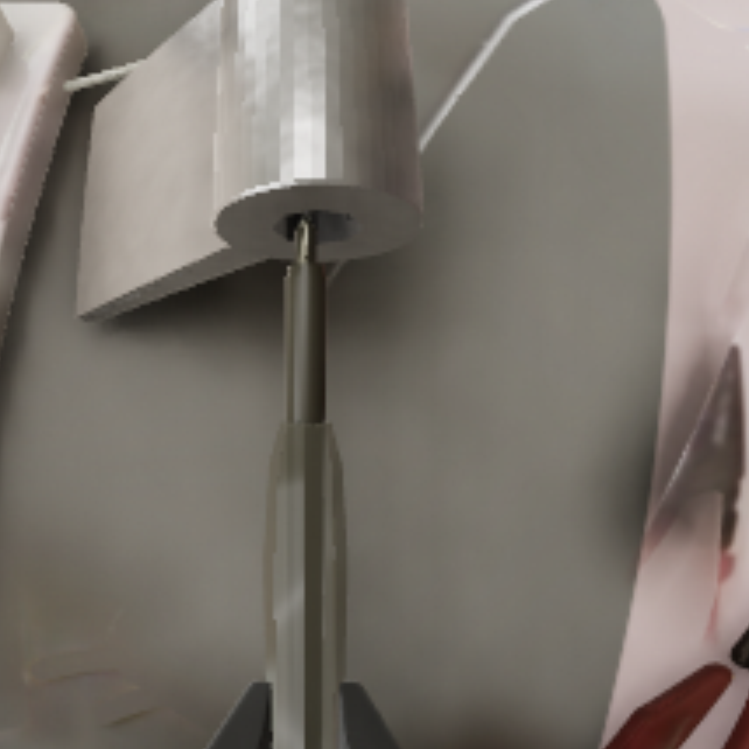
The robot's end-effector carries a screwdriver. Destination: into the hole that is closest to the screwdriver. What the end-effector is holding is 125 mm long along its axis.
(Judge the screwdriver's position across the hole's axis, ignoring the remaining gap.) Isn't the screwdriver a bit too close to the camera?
Yes
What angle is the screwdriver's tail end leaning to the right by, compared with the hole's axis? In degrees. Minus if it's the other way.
-1
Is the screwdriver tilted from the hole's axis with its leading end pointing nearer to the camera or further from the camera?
Nearer
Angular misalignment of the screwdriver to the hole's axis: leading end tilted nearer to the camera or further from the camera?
Nearer
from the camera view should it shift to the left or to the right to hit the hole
to the right
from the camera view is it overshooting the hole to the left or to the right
to the left
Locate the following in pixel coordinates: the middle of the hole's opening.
[317, 227]
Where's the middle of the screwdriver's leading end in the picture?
[306, 209]
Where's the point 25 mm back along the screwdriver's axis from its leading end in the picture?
[305, 386]
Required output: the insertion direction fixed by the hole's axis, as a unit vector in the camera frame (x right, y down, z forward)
[-0.01, -1.00, 0.08]
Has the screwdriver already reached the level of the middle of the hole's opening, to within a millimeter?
Yes
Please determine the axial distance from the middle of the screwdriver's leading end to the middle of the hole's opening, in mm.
0.3
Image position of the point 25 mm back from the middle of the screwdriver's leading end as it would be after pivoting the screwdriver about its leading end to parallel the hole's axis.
[308, 384]
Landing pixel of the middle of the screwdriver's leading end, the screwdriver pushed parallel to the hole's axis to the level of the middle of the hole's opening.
[306, 207]
